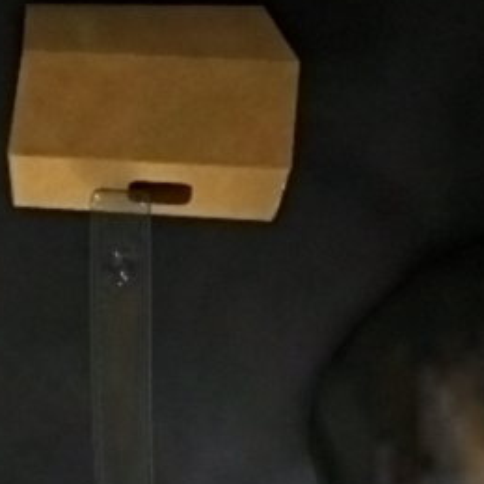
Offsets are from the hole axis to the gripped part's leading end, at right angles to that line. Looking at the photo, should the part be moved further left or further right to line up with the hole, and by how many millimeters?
Further right, 10.2 mm
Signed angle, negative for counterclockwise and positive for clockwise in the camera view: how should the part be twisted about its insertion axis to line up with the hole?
-7.4°
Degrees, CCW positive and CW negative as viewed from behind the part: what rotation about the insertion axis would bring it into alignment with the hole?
7.4°
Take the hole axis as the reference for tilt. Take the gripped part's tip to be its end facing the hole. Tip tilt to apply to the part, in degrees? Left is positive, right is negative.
-7.1°
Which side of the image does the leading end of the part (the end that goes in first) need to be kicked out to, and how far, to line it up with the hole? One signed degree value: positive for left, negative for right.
-7.1°
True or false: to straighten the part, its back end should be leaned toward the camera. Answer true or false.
true
